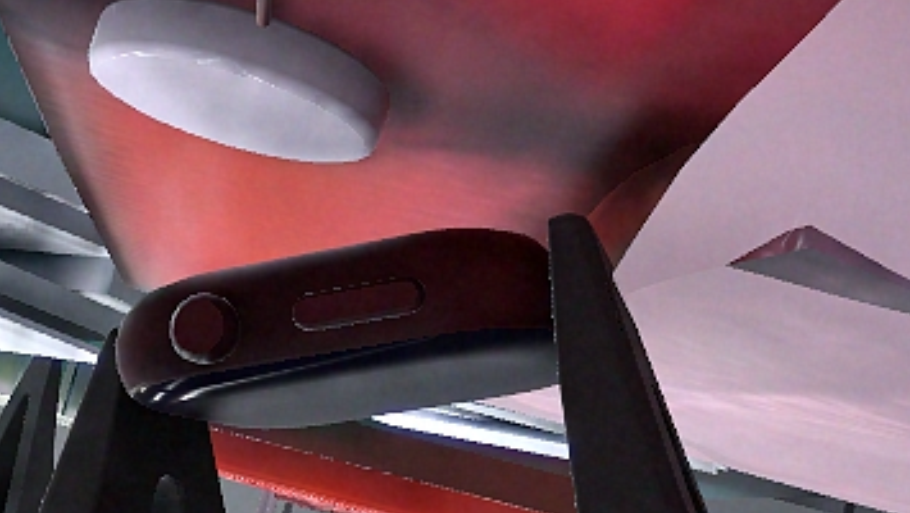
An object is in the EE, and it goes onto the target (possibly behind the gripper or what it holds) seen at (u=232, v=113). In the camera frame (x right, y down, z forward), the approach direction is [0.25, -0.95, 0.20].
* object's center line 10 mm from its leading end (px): [374, 377]
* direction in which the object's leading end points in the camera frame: [-0.12, -0.97, 0.23]
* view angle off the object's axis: 77°
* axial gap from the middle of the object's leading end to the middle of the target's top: 12.3 mm
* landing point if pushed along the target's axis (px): [393, 167]
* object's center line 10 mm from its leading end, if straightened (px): [337, 376]
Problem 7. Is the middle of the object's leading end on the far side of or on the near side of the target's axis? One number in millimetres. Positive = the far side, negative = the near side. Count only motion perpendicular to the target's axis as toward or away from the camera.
3.1
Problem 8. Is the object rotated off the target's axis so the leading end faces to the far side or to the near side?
far side
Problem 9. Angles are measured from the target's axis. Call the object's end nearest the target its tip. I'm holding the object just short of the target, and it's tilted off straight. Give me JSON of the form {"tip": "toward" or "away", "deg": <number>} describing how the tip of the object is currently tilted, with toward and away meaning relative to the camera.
{"tip": "away", "deg": 5}
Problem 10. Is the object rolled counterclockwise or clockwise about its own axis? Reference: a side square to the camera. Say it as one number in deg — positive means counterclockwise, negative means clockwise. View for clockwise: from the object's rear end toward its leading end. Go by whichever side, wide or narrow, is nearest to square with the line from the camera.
17
